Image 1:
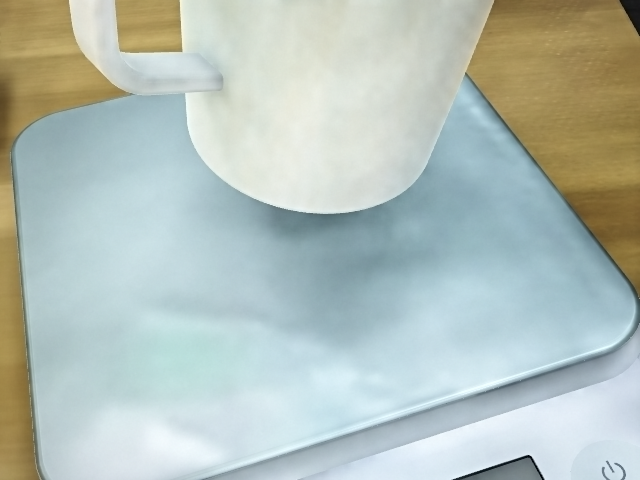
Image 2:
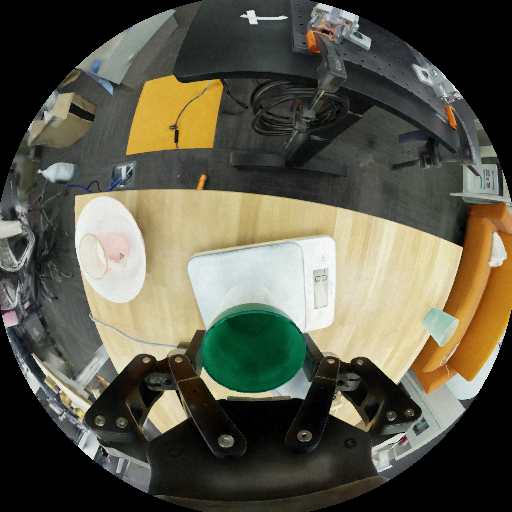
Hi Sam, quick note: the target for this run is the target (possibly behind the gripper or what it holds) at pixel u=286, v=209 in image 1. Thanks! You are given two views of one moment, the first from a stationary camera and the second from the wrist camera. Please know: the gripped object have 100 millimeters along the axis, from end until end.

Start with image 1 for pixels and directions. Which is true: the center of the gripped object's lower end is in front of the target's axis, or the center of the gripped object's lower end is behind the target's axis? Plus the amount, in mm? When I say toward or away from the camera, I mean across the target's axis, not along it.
behind, 1.7 mm
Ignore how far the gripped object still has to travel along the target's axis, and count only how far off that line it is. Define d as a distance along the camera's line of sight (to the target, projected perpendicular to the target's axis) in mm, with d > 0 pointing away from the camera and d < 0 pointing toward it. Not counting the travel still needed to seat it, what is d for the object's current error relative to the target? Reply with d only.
1.7
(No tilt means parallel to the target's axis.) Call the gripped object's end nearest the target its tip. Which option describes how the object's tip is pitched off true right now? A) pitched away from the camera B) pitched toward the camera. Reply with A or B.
A
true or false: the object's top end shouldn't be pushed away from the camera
false
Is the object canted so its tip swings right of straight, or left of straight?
Left
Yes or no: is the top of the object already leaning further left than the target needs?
no
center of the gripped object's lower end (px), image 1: (310, 128)
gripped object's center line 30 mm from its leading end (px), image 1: (326, 32)
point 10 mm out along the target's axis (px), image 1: (282, 182)
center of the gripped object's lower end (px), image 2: (248, 308)
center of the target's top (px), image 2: (250, 303)
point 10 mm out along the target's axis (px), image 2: (250, 307)
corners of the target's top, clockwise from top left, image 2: (183, 258), (301, 240), (306, 336), (212, 347)
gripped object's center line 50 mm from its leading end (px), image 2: (250, 327)
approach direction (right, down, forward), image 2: [0.00, -0.27, 0.96]
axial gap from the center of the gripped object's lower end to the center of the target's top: 26.3 mm
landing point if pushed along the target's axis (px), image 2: (249, 297)
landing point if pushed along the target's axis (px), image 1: (316, 201)
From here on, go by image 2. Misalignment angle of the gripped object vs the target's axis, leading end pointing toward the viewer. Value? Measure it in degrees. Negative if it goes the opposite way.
-11
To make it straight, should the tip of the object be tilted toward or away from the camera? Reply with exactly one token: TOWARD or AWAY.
TOWARD
